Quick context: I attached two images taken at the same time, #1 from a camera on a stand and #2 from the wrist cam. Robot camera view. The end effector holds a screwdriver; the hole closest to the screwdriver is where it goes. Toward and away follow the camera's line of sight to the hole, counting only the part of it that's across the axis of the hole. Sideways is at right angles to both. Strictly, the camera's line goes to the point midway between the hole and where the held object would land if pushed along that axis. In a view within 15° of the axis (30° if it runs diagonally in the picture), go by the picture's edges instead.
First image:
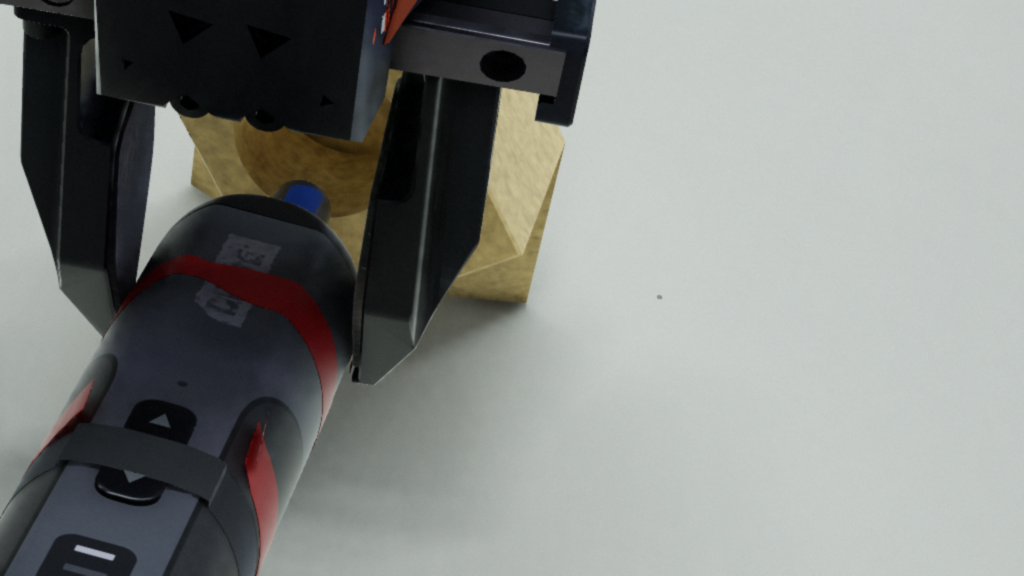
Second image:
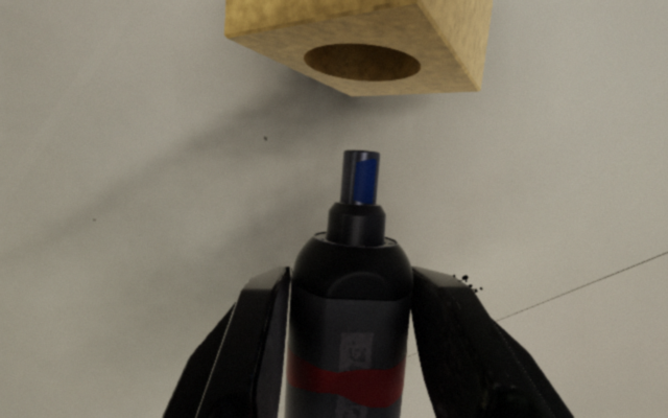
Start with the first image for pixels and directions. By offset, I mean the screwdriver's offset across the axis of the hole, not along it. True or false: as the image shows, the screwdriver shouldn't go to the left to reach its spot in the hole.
False
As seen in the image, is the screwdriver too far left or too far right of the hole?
Too far right
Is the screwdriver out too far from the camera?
Yes
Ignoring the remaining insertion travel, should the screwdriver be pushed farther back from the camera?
No.
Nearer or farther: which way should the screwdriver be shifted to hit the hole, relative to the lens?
Nearer
